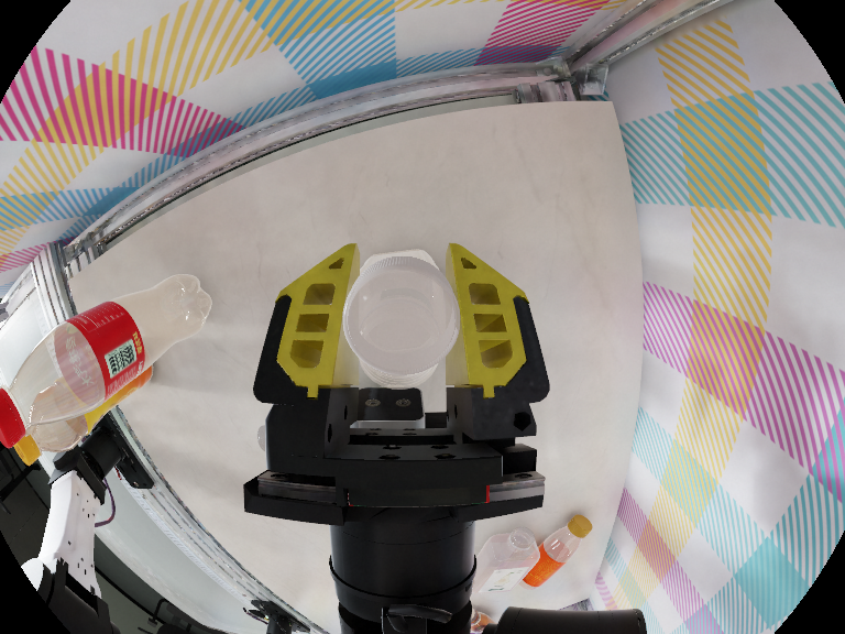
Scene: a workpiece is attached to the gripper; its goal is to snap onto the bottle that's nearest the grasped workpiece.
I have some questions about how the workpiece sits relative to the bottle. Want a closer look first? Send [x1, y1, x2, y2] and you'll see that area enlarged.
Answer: [250, 120, 570, 440]
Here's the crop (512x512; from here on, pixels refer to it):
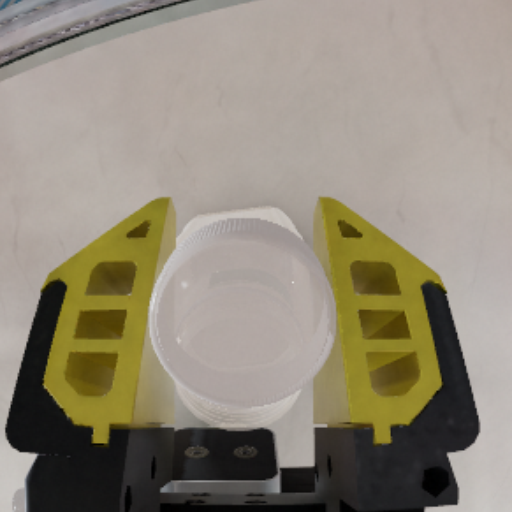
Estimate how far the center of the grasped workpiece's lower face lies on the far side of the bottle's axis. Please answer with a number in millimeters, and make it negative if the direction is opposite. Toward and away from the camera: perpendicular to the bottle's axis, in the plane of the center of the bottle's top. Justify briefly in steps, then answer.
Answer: Leading end at (243,302), bottle at (238,374)
Gap along the axis ≈ 12.1 mm
Pushed straight on, it lands at (243,289)
Its miss has a component of 85.8 px nearer to the camera
Scale that way ≈ 3.58 px/mm
Offset = 85.8 / 3.58 = 24.0 mm
=> -24.0
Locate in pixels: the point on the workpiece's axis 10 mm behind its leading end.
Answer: (242,317)
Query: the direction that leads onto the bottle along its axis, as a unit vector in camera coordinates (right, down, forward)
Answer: [-0.06, -0.31, 0.95]
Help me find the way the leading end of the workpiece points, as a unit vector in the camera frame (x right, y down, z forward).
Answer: [-0.05, -0.35, 0.94]
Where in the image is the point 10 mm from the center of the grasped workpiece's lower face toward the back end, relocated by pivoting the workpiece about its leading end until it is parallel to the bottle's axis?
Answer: (243,315)
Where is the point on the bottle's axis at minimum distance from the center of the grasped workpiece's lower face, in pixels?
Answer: (238,394)
